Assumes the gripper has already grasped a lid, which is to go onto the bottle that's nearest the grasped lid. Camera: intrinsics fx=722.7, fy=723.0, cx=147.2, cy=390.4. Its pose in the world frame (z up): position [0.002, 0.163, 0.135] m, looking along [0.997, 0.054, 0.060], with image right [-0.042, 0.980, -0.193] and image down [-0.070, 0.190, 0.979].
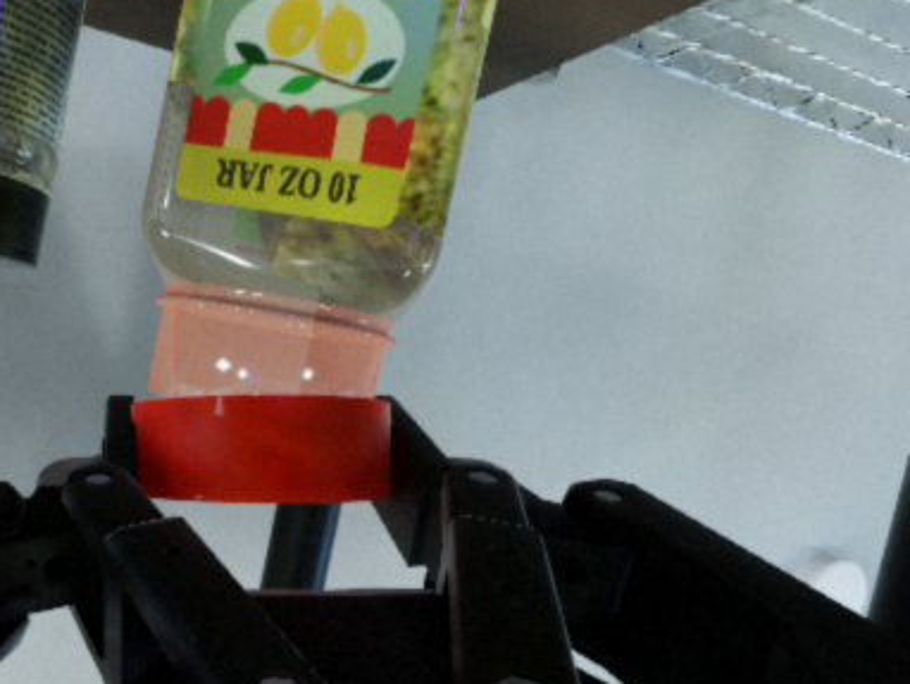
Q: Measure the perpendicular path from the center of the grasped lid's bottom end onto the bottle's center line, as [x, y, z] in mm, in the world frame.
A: [0.7, -0.1, 0.0]
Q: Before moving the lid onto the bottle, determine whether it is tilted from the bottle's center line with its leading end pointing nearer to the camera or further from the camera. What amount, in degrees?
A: Further, 7°
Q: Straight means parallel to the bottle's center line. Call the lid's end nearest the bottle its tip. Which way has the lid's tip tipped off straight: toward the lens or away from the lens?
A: Away from the lens, by 7°.
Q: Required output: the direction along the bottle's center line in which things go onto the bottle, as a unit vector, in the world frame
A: [0.00, 0.00, -1.00]
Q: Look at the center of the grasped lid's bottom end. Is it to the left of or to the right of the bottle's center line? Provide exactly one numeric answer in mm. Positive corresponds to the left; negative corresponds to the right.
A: -0.2
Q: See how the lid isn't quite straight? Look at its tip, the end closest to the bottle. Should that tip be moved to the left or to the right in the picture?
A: Right
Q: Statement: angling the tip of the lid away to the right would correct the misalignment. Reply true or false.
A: true
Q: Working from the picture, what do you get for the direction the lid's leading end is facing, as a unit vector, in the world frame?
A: [0.16, -0.18, -0.97]
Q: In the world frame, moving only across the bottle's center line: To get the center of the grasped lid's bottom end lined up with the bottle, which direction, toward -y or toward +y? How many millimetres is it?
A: -y, 0.1 mm
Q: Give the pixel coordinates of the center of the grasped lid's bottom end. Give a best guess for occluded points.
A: (256, 405)
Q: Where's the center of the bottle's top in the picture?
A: (271, 326)
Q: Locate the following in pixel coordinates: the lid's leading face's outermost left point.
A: (132, 405)
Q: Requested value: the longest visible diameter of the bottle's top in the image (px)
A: 245 px
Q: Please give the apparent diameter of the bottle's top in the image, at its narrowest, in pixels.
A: 15 px
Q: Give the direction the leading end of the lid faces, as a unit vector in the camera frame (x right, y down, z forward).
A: [0.00, -1.00, 0.09]
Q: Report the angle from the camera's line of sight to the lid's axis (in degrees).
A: 86°
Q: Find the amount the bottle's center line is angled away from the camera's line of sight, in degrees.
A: 87°
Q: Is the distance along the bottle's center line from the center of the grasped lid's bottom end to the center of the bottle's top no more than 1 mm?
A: No
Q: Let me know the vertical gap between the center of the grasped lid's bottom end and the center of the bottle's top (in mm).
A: 17.3 mm
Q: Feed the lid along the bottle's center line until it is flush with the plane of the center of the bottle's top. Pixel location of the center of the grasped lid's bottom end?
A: (272, 327)
